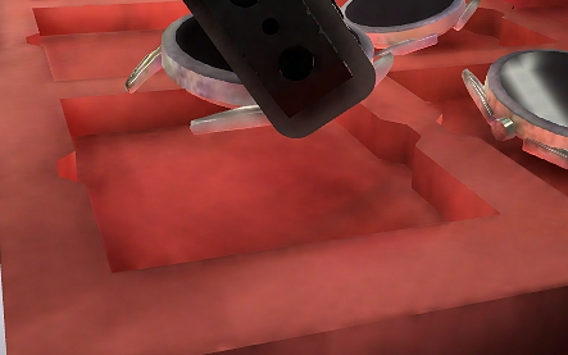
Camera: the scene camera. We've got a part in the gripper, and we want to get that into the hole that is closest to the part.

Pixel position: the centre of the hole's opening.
(248, 148)
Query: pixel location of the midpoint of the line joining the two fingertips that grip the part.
(310, 57)
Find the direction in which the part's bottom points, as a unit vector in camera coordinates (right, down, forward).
[-0.07, 0.87, 0.48]
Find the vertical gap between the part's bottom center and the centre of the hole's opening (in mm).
13.5
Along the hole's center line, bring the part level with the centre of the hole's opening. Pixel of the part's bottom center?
(266, 137)
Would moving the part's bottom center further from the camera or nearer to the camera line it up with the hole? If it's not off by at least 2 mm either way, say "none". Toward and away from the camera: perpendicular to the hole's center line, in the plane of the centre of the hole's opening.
Nearer
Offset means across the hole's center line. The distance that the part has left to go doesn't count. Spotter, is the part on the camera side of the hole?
No
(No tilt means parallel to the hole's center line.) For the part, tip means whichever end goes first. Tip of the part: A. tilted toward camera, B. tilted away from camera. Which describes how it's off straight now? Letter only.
B
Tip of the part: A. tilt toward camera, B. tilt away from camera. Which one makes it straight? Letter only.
A
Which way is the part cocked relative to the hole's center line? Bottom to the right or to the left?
Left
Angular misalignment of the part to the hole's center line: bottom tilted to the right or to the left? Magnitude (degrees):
2° left
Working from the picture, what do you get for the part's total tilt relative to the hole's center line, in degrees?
8
